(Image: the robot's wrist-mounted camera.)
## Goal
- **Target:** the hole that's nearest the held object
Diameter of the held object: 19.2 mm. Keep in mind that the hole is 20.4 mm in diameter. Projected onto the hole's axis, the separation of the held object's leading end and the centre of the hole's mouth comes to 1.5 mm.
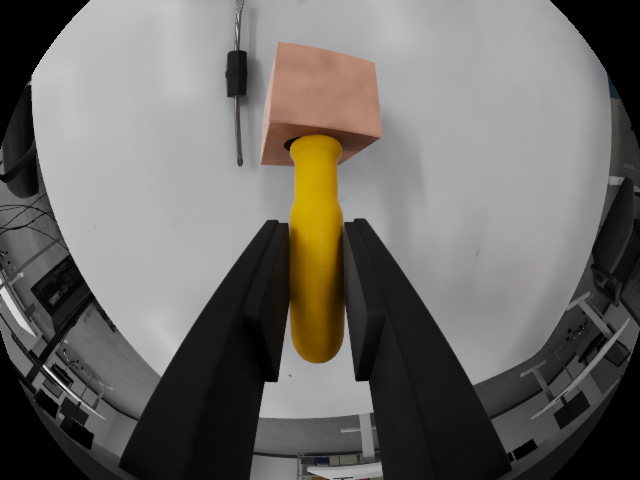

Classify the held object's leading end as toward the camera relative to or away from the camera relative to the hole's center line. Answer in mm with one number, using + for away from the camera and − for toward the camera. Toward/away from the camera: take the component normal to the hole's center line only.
-3.4
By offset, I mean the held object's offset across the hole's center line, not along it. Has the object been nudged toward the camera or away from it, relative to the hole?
Toward it
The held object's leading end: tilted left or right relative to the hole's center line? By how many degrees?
0°
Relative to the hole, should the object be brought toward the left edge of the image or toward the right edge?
It should be brought toward the left edge.
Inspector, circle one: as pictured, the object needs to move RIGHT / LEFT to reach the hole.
Left
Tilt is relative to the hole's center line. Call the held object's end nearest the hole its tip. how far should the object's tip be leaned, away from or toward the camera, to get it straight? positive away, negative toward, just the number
-10°
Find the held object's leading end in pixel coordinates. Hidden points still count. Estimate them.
[316, 146]
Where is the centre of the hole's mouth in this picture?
[310, 146]
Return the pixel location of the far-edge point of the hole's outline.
[310, 154]
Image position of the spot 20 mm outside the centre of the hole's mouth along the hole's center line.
[309, 196]
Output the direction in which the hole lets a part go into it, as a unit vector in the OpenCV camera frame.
[0.01, -1.00, -0.04]
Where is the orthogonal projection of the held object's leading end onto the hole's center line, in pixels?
[309, 149]
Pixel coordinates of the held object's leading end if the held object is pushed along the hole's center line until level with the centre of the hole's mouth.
[316, 143]
